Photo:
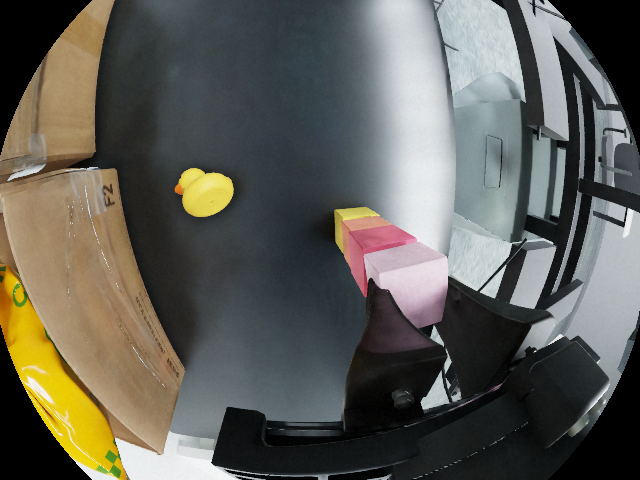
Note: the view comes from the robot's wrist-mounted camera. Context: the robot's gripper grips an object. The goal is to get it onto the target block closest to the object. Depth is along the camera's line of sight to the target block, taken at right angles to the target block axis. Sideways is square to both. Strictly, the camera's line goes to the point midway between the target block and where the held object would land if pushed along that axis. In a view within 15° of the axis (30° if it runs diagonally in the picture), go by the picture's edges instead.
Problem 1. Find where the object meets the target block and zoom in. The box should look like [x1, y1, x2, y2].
[320, 210, 450, 340]
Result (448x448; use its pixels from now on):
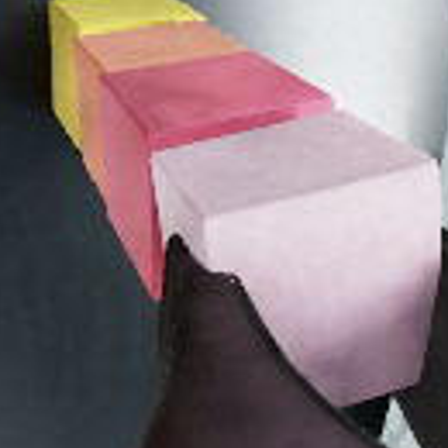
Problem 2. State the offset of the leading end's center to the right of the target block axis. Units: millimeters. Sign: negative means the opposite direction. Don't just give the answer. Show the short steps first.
Leading end at [260, 224], target block at [245, 202]
Gap along the axis ≈ 7.9 mm
Pushed straight on, it lands at [241, 204]
Its miss has a component of 4.0 px left
Scale that way ≈ 5.5 px/mm
Offset = 4.0 / 5.5 = 0.7 mm
=> -0.7
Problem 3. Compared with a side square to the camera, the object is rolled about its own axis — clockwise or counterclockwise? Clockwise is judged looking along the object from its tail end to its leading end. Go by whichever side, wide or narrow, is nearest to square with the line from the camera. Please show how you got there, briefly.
Across its leading end, its midline runs from [163, 247] to [350, 201]
Square to the camera, that would run from [186, 293] to [332, 153]
So it's rolled about 33° clockwise
=> Clockwise
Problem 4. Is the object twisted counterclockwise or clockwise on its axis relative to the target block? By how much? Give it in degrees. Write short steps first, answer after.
Across its leading end, its midline runs from [163, 247] to [350, 201]
Matched to the target block, that would run from [162, 239] to [351, 209]
So it's rolled about 5° counterclockwise
=> Counterclockwise, 5°
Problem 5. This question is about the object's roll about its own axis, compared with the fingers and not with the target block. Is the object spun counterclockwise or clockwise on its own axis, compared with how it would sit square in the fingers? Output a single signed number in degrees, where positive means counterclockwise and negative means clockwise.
11
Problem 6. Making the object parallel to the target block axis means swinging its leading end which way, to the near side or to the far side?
Near side
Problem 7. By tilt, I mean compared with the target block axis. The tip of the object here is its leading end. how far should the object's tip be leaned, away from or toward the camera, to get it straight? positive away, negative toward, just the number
-11°
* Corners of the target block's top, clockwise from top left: [146, 128], [337, 95], [325, 263], [151, 305]
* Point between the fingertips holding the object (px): [289, 270]
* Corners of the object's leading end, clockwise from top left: [148, 150], [342, 107], [355, 287], [176, 334]
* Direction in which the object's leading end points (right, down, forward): [-0.01, -0.19, 0.98]
